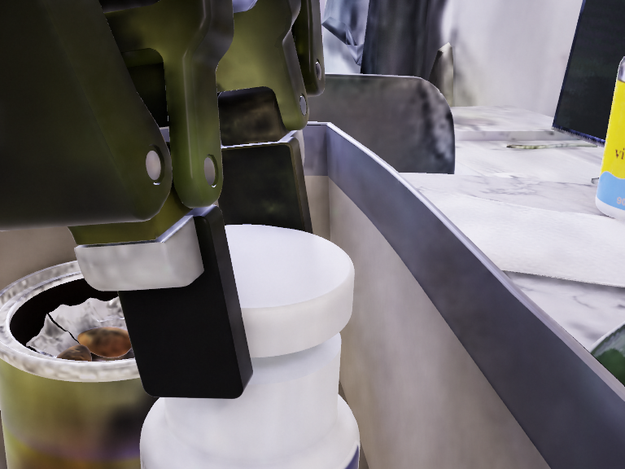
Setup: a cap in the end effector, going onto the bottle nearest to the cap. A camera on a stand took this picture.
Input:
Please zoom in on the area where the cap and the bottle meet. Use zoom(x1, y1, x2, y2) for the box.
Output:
zoom(60, 99, 430, 469)
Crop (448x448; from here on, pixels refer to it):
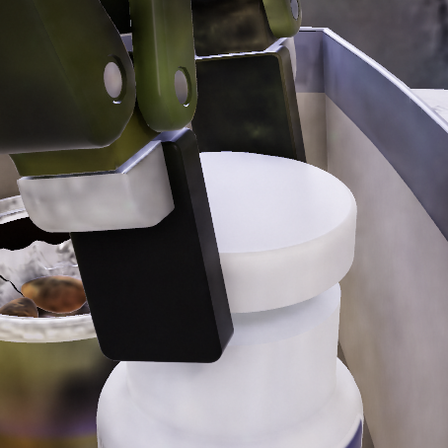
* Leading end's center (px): [229, 247]
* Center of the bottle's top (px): [233, 285]
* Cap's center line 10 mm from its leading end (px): [229, 198]
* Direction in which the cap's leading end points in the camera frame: [-0.04, 0.93, 0.37]
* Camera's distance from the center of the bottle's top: 15.9 cm
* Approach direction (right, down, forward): [-0.04, 0.94, 0.35]
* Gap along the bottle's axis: 7 mm
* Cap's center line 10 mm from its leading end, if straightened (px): [229, 198]
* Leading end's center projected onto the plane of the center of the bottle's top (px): [228, 281]

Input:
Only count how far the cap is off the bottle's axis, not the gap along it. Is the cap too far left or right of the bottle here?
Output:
left

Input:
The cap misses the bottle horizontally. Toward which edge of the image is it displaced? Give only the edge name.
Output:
left

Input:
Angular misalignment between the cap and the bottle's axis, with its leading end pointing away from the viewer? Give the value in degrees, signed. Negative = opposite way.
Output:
1

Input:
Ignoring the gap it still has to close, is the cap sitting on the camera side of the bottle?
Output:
No

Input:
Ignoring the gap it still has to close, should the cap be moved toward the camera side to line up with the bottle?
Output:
Yes
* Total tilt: 1°
